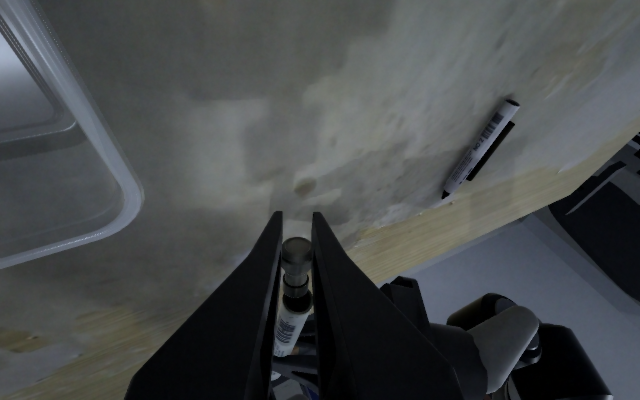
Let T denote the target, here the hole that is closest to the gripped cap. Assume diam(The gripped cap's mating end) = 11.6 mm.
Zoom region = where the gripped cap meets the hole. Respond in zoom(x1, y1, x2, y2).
zoom(240, 230, 340, 330)
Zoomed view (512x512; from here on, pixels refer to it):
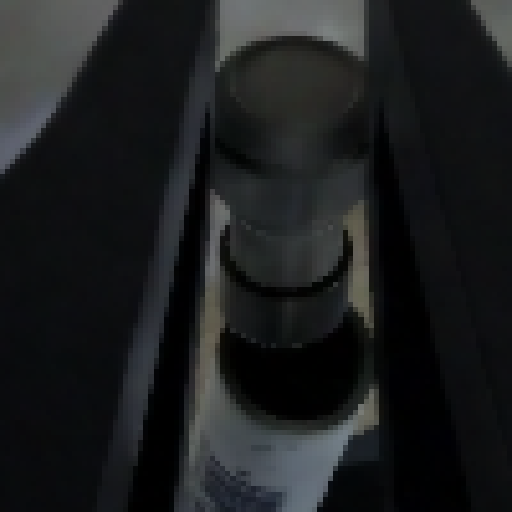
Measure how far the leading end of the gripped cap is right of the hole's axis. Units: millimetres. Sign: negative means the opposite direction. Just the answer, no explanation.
-2.9
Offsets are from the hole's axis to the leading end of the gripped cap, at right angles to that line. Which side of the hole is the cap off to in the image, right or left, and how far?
Left, 2.9 mm
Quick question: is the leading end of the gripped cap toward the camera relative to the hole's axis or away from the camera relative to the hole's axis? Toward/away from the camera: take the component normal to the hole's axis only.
away
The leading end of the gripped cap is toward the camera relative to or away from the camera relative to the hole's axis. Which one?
away
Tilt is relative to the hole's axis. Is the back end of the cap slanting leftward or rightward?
It slants leftward.
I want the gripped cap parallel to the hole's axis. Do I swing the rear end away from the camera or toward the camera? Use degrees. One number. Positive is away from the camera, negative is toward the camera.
-13
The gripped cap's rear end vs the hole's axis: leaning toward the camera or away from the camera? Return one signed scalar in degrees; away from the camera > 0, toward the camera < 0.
13
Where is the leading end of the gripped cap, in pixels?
(283, 298)
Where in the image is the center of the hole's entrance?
(298, 353)
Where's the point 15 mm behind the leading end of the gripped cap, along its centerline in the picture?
(290, 170)
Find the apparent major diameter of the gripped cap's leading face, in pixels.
133
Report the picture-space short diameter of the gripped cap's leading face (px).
101
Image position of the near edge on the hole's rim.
(276, 416)
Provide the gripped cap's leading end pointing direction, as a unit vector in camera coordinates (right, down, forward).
[-0.08, 0.86, 0.51]
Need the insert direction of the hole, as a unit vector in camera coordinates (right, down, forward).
[-0.22, 0.68, 0.70]
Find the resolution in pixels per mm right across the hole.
11.2
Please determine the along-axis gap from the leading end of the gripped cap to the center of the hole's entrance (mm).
6.0
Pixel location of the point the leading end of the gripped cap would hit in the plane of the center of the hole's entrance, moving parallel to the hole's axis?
(272, 329)
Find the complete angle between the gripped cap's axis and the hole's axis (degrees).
17
